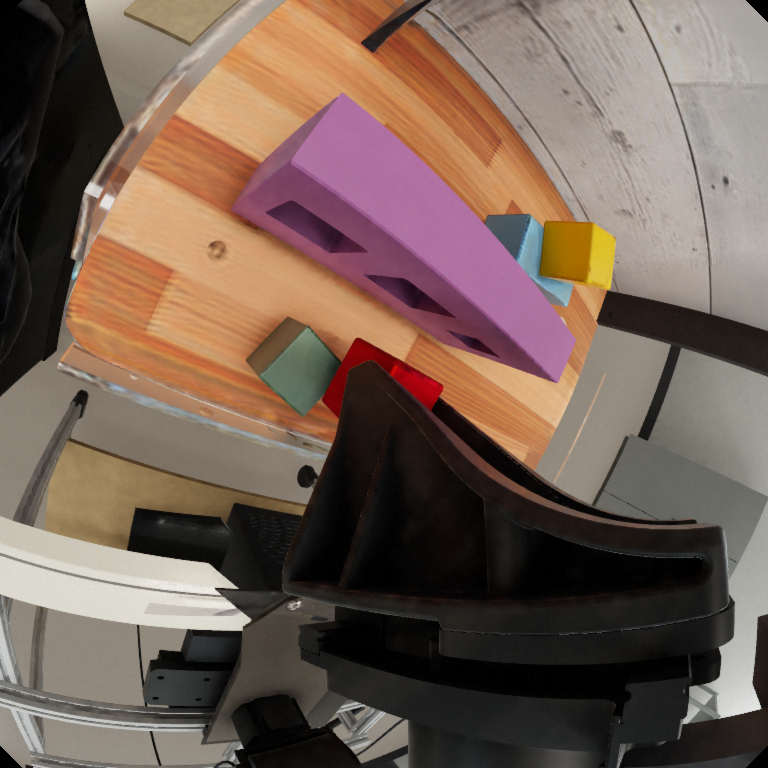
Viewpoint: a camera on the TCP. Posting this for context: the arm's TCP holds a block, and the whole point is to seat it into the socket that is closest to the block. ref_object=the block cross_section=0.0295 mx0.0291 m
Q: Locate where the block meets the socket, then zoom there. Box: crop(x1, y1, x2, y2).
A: crop(340, 150, 610, 420)
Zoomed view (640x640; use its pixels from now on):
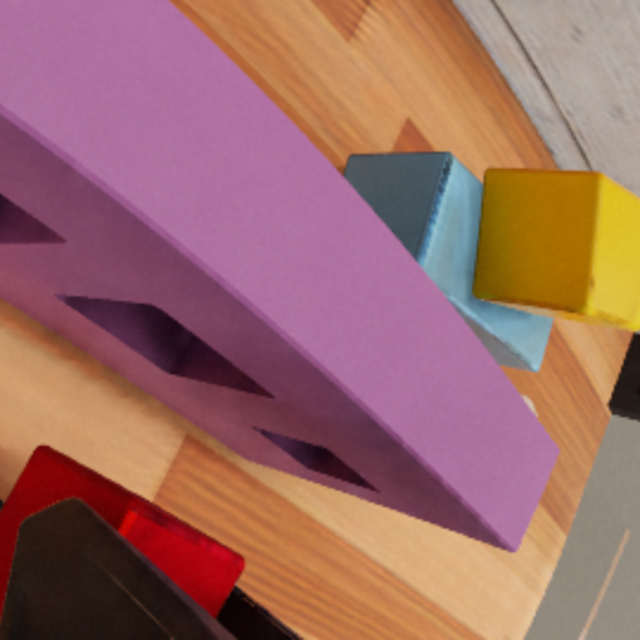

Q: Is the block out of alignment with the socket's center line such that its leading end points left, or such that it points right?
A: right

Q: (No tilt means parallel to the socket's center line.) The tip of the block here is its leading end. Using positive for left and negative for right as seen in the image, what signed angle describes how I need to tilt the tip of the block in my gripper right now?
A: 2.4°

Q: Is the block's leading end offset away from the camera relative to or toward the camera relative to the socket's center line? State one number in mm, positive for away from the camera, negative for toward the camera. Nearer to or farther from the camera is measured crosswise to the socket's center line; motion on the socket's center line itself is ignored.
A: -6

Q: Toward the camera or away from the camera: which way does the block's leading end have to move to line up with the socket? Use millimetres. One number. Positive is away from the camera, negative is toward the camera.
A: 6

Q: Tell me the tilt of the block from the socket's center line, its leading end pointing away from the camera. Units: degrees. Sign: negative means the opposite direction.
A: -3.6

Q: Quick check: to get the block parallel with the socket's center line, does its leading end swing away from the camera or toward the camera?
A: away
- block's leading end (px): (144, 499)
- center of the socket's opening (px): (162, 344)
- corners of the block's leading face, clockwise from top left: (36, 438), (149, 500), (252, 561), (137, 497)
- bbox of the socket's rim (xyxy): [50, 293, 278, 400]
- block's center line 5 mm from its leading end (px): (129, 525)
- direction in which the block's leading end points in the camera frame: [0.49, -0.87, -0.09]

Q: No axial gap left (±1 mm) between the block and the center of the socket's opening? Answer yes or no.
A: no
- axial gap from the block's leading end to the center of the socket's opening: 26 mm
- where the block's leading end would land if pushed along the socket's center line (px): (213, 361)
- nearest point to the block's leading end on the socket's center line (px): (94, 476)
